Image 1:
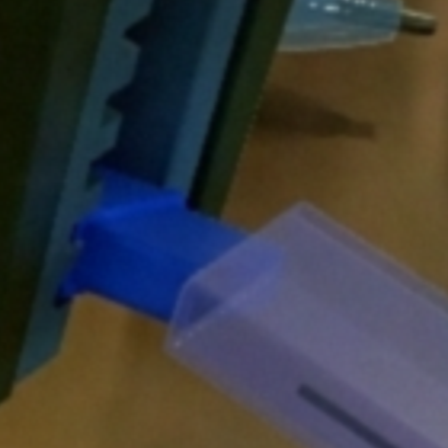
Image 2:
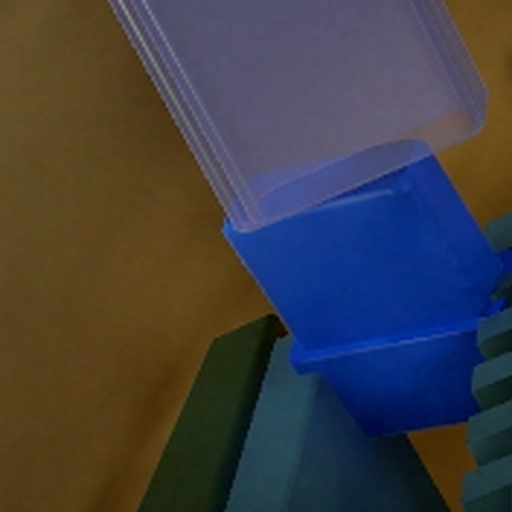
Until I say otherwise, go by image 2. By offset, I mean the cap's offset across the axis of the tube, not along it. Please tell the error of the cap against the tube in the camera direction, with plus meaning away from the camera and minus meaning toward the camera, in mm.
+4 mm
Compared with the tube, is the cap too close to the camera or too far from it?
Too far
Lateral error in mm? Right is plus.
-2 mm
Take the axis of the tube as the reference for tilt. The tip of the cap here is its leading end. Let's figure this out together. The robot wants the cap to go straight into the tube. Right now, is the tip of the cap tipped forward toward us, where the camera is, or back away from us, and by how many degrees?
Forward toward us, 13 degrees.
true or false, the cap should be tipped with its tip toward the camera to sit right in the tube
false
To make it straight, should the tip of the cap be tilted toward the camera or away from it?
The tip should be tilted 13° away from the camera.
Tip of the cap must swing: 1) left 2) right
2
